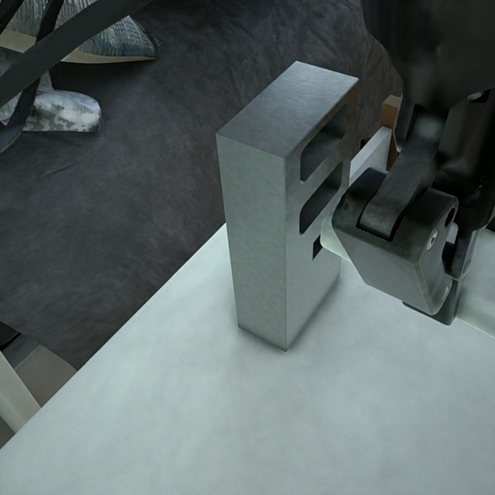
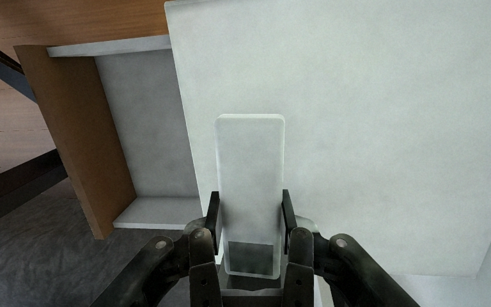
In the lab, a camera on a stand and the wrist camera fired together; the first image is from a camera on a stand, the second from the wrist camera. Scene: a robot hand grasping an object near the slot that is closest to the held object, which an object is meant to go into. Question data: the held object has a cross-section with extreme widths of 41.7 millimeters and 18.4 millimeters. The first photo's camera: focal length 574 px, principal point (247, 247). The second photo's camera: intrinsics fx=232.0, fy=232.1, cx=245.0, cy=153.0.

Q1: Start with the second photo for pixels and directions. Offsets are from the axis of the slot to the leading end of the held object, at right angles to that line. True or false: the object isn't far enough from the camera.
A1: False
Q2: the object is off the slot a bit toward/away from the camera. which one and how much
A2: away, 1.7 mm
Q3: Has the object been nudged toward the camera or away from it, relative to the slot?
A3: Away from it
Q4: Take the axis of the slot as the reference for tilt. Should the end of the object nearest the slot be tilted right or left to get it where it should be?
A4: right
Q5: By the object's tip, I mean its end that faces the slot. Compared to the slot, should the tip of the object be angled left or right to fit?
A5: Right.
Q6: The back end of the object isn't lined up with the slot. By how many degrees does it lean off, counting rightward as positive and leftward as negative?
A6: +5°
